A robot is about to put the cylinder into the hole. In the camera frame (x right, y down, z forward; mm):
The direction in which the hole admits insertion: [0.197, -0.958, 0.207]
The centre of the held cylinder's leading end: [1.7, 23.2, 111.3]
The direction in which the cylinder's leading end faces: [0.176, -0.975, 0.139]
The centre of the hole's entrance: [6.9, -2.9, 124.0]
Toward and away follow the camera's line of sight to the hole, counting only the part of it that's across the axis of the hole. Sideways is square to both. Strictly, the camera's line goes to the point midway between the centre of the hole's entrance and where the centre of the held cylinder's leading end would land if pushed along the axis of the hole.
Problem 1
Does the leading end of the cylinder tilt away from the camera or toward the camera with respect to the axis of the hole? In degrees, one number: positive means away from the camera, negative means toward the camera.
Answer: -4
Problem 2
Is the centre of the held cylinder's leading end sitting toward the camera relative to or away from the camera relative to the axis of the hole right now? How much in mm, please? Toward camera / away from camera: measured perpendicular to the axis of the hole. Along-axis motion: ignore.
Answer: Toward, 7.0 mm
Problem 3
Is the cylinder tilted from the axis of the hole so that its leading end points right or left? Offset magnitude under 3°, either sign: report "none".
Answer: none
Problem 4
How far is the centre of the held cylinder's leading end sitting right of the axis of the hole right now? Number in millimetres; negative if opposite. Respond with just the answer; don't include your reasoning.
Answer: 0.5
